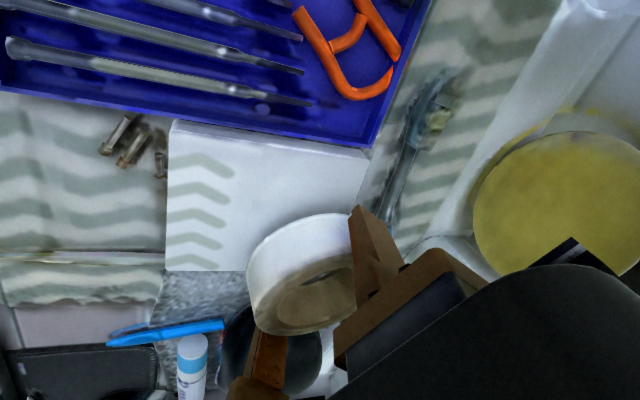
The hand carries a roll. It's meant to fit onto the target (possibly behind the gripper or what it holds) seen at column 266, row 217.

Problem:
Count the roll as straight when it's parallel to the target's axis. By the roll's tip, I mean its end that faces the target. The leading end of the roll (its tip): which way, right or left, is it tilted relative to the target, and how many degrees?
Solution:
Left, 4°

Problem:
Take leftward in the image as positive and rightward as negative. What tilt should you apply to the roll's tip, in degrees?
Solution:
-4°

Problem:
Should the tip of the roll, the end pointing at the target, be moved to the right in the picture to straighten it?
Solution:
Yes

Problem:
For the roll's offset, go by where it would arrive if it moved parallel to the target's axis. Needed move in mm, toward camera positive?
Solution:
16.6 mm

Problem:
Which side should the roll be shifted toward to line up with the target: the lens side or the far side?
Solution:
the lens side

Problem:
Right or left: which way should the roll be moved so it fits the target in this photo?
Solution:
left

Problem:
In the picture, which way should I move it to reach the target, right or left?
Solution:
left

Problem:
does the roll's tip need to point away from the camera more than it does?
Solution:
yes

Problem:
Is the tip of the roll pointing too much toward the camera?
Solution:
Yes
